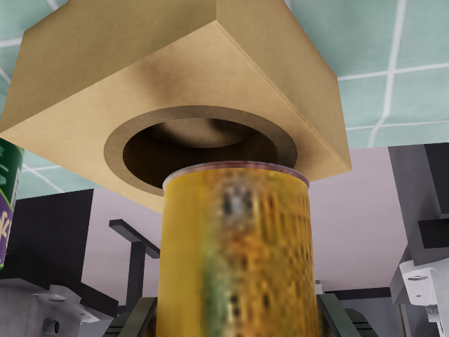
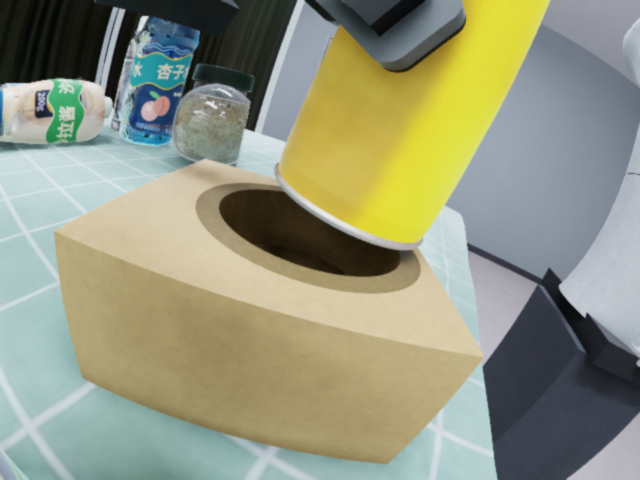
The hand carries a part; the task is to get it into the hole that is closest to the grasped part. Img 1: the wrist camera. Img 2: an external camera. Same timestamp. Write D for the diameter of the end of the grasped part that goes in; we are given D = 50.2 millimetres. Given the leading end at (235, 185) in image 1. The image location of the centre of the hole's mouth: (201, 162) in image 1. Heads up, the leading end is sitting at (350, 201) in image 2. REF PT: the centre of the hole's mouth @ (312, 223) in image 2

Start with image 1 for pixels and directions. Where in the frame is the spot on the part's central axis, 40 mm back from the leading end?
(236, 306)
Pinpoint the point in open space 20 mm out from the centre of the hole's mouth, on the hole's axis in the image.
(200, 215)
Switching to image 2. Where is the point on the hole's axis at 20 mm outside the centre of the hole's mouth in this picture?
(335, 157)
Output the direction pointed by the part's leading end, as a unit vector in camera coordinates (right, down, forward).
[-0.41, 0.80, 0.44]
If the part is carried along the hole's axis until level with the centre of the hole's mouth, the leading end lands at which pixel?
(342, 223)
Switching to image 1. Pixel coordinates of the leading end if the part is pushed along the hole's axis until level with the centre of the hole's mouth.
(235, 166)
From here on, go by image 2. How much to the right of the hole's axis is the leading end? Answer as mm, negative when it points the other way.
+8.3
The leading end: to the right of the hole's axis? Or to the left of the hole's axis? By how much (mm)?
Right, 8.3 mm
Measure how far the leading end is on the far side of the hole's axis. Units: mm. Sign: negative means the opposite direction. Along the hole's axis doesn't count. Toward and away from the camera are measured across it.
+9.2
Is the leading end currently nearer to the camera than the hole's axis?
No
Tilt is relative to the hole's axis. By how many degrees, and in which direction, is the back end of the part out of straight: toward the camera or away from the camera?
4°, toward the camera
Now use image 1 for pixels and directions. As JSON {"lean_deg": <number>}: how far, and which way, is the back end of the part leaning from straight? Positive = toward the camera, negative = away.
{"lean_deg": -8}
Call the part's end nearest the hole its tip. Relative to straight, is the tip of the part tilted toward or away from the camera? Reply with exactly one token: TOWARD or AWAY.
TOWARD
